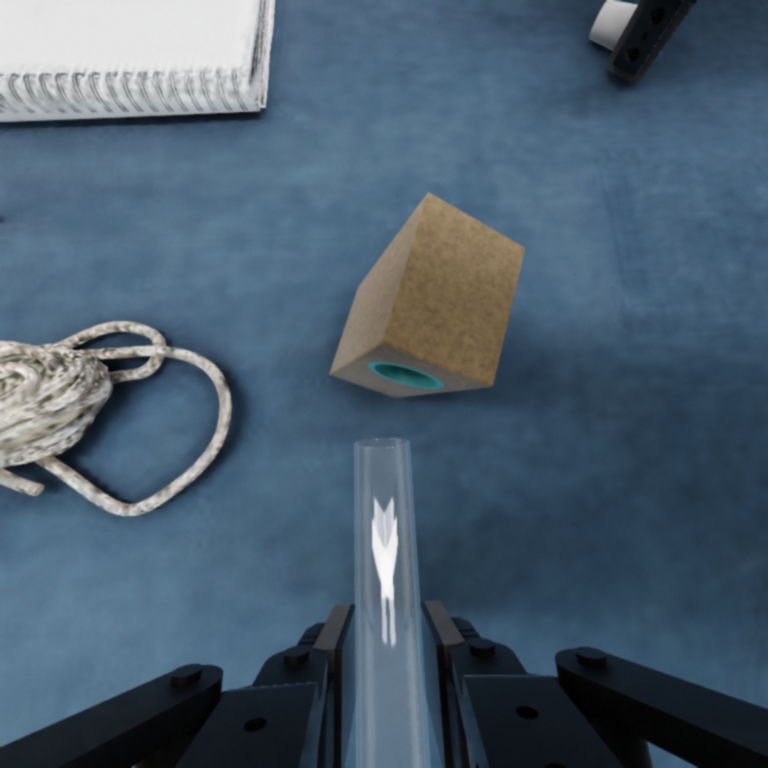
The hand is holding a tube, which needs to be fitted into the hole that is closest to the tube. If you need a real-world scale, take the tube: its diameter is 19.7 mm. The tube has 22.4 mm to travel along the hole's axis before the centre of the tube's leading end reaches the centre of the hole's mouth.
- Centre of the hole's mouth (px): [405, 376]
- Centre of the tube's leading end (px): [381, 442]
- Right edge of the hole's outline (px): [436, 385]
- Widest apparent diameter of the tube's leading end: 56 px
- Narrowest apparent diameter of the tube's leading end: 10 px
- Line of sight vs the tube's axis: 80°
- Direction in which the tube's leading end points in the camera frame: [-0.04, -0.94, 0.34]
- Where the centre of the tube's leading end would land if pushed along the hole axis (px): [399, 383]
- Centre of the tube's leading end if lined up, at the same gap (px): [386, 443]
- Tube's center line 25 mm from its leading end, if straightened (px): [361, 514]
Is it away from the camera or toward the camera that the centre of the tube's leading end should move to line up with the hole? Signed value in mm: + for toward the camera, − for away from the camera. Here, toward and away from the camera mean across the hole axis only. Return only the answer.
13.4
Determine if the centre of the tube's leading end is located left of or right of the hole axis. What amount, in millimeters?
1.4 mm left
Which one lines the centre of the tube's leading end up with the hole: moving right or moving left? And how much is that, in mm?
1.4 mm right
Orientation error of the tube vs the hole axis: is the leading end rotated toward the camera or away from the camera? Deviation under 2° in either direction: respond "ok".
Away
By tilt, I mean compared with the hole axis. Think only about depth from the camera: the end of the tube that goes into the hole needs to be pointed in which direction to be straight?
Toward the camera
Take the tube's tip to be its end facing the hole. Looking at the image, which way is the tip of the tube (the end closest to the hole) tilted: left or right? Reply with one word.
left
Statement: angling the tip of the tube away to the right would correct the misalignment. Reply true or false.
true
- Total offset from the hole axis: 13.4 mm
